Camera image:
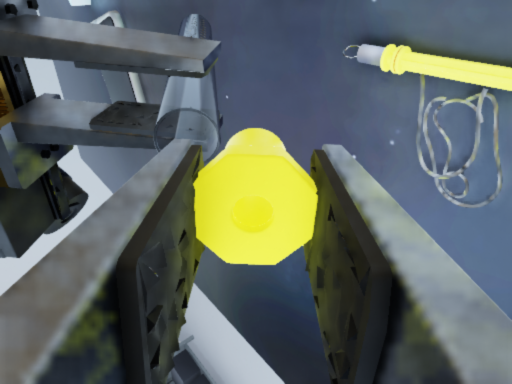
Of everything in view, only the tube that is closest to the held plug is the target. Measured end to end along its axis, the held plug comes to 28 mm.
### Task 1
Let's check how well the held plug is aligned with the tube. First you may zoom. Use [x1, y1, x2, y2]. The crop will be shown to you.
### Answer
[70, 50, 340, 320]
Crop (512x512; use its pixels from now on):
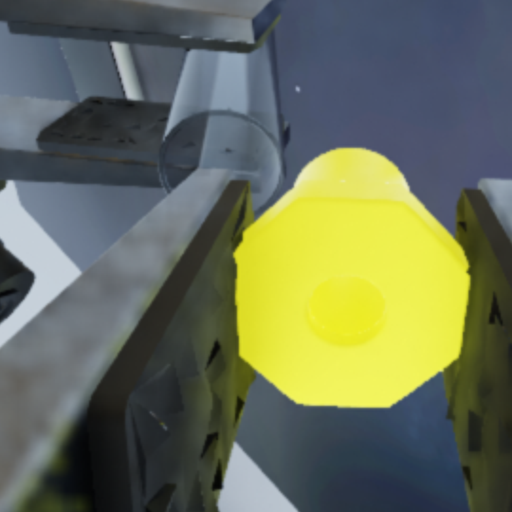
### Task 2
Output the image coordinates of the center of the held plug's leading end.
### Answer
[351, 204]
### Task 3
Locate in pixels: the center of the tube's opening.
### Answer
[222, 170]
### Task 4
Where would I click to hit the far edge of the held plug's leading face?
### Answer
[351, 258]
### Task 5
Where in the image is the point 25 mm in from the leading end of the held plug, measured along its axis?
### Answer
[347, 294]
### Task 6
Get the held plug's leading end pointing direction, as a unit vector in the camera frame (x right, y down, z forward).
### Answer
[0.01, -0.45, 0.89]
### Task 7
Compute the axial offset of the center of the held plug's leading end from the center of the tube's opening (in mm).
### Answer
14.6 mm
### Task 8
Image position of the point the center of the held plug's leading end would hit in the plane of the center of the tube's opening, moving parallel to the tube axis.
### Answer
[339, 156]
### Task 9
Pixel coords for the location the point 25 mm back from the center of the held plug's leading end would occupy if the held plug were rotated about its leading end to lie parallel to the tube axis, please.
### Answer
[378, 324]
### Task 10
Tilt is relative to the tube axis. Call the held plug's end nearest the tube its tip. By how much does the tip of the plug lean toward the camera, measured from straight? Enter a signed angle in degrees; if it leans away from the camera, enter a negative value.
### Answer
-9°
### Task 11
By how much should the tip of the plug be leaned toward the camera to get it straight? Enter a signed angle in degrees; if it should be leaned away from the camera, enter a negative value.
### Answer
9°
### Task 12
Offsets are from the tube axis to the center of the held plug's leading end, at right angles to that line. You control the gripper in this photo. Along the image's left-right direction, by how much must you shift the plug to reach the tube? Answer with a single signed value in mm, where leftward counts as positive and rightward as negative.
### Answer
+17.6 mm
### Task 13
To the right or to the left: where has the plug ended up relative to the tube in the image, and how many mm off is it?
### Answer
To the right, 17.6 mm
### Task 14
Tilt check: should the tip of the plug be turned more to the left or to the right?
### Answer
left
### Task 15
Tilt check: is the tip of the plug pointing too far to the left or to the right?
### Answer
right
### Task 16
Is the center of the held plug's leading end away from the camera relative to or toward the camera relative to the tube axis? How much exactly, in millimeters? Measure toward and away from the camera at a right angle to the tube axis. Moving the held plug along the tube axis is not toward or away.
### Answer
toward, 1.2 mm
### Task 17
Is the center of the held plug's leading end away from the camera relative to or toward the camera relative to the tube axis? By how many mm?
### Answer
toward, 1.2 mm
